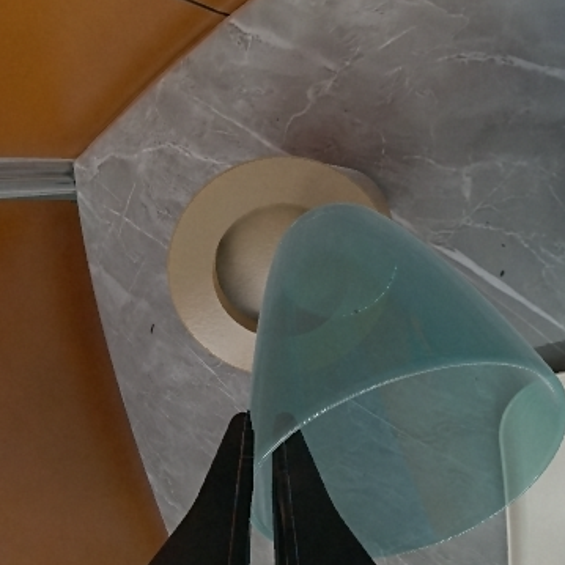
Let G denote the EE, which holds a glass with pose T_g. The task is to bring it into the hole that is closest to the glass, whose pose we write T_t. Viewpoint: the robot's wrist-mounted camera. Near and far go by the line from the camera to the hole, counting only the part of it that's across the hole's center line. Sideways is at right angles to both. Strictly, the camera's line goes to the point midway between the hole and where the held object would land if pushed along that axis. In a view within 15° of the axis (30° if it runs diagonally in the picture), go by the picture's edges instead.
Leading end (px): [337, 262]
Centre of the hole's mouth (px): [282, 273]
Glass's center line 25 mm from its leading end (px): [349, 291]
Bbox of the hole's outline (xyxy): [212, 203, 351, 337]
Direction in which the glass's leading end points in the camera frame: [-0.02, -0.46, 0.89]
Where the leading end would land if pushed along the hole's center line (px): [333, 257]
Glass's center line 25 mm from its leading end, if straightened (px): [350, 277]
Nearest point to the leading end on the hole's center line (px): [283, 279]
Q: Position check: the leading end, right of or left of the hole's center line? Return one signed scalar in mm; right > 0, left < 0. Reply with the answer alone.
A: 24.5
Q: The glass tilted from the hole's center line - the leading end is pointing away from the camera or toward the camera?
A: Toward
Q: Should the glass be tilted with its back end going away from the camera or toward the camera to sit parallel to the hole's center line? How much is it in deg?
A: 12 degrees toward
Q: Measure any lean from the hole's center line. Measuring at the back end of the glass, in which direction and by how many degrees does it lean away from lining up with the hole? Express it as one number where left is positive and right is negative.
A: +6°
